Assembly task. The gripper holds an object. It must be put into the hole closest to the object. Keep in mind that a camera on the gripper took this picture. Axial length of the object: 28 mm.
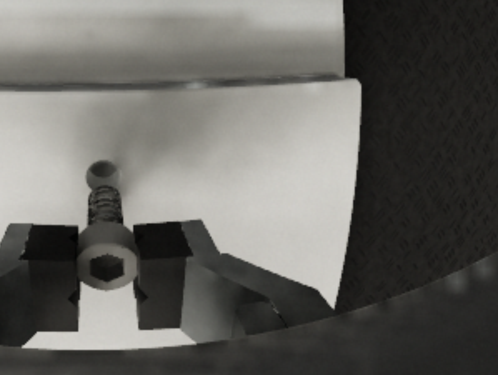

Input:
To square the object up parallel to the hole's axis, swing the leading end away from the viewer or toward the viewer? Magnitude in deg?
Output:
10° away
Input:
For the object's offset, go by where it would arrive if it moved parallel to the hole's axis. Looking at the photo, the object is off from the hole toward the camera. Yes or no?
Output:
No
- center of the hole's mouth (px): (103, 177)
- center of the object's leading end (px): (104, 198)
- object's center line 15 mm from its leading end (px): (105, 231)
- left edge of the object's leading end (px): (87, 198)
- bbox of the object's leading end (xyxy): [87, 184, 121, 211]
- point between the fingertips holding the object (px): (106, 248)
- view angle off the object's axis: 31°
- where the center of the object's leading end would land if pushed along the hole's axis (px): (104, 195)
